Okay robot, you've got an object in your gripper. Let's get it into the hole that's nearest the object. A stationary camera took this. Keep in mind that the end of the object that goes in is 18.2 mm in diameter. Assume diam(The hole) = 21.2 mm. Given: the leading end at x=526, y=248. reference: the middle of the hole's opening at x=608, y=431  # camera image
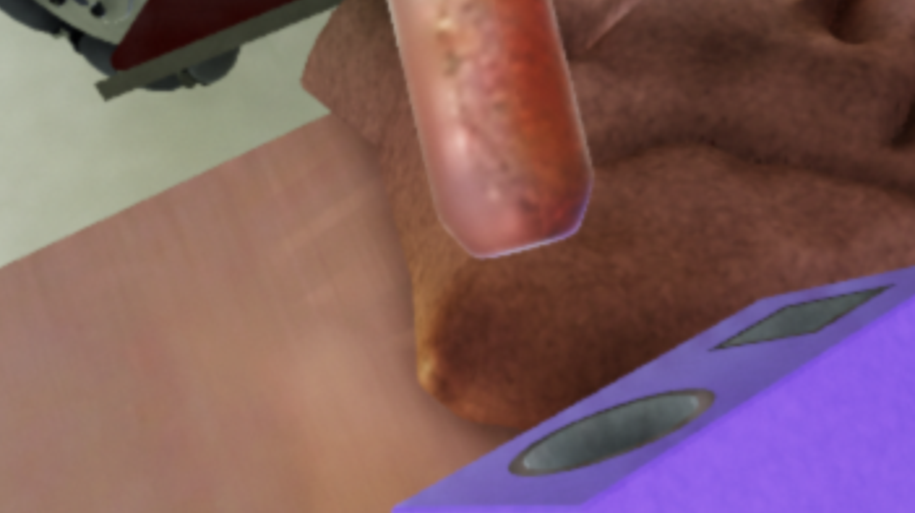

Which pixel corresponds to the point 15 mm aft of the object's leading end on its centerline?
x=496, y=118
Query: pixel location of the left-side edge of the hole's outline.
x=523, y=462
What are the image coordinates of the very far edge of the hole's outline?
x=601, y=413
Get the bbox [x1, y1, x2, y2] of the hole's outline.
[523, 394, 698, 469]
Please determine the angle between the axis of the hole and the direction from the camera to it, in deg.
77
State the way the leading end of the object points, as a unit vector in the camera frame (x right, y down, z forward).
[0.24, 0.96, 0.10]
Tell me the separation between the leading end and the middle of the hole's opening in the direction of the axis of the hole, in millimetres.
23.4
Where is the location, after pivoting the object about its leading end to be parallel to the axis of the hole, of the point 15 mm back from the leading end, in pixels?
x=479, y=123
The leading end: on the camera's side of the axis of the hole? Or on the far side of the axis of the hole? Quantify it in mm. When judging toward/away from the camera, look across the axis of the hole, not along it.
1.0 mm to the far side
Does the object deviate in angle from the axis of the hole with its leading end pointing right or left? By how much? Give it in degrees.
8° left
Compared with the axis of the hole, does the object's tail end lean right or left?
right
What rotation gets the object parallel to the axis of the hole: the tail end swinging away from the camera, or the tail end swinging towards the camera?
towards
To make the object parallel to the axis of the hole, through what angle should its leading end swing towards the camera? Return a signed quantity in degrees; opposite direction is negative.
-5
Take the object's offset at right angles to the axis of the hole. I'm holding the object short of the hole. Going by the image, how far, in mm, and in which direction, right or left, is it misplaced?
1.3 mm, left
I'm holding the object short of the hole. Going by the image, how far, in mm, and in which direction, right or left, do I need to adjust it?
1.3 mm, right
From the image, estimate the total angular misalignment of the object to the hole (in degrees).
9
